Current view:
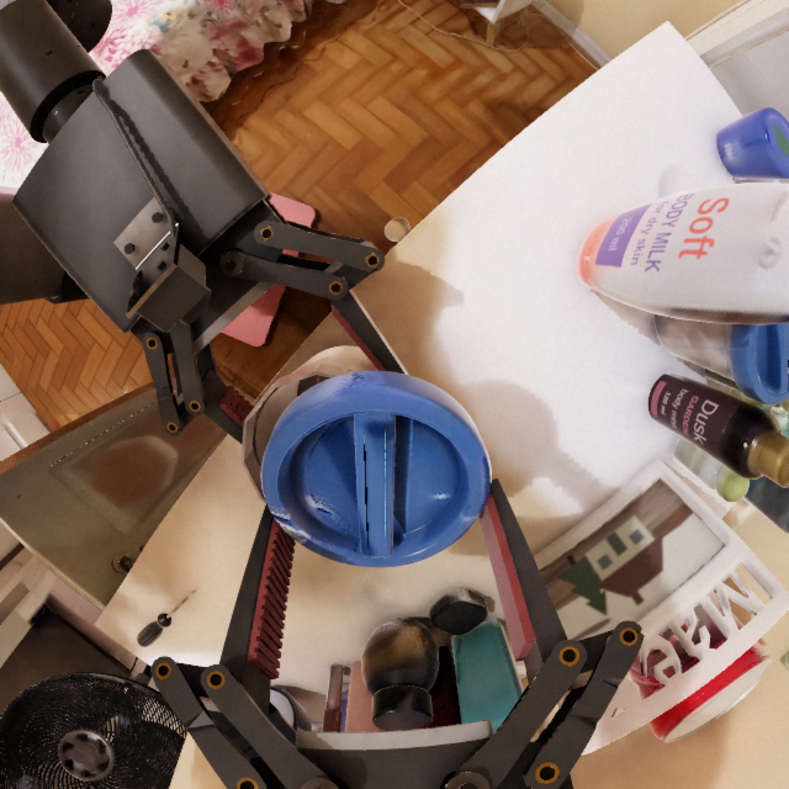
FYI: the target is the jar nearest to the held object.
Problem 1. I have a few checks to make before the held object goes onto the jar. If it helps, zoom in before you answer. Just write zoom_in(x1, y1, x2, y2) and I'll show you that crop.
zoom_in(250, 160, 680, 590)
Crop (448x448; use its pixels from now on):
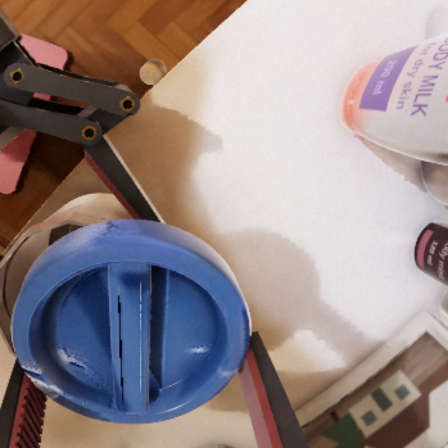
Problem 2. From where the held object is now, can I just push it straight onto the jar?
Not yet. Swing the held object's tail end 3° left and 9° closer to the camera, pivoting on its leading end. Shift the held object 21 mm left and 5 mm farther from the camera. Then guide it straight on.
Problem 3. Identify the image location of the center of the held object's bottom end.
(130, 321)
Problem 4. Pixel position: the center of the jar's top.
(78, 312)
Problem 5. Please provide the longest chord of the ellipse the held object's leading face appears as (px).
221
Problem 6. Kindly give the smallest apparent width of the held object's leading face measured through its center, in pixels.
178
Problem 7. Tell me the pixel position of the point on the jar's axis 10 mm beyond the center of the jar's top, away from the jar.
(74, 323)
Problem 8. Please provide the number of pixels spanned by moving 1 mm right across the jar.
2.4
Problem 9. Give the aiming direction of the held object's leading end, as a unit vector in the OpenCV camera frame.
[-0.04, -0.44, 0.90]
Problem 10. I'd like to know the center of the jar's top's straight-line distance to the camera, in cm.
16.8 cm
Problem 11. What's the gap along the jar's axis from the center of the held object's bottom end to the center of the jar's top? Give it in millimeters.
9 mm
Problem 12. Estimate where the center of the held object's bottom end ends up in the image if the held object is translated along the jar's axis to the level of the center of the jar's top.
(130, 311)
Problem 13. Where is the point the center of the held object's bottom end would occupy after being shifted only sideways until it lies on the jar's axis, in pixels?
(75, 322)
